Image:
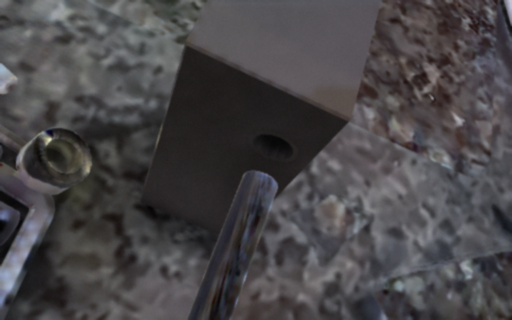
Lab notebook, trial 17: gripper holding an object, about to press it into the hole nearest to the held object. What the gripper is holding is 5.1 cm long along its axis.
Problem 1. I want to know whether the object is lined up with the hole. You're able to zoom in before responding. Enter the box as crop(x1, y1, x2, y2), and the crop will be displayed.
crop(150, 80, 390, 320)
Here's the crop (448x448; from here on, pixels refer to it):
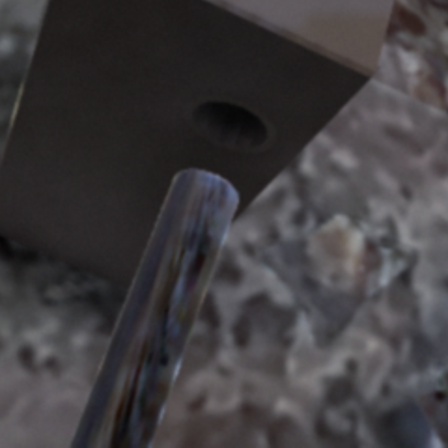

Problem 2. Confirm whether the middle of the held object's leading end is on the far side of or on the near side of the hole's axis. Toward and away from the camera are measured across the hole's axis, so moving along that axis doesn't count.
far side

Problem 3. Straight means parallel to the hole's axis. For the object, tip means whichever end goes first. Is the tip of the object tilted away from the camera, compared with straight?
No

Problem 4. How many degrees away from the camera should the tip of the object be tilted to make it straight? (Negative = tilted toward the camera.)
6°

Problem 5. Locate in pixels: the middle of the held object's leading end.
[208, 183]

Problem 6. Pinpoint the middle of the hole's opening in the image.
[229, 125]

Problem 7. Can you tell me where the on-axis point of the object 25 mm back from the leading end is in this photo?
[121, 415]

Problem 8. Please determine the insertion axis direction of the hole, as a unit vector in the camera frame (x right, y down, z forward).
[0.29, -0.81, 0.50]

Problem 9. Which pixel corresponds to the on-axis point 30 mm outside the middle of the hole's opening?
[136, 394]

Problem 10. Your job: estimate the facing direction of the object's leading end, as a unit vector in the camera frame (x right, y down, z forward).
[0.33, -0.85, 0.41]

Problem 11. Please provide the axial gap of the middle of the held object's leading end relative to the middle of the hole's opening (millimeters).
6.1 mm

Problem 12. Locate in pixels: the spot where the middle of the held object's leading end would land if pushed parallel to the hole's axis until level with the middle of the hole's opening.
[224, 136]
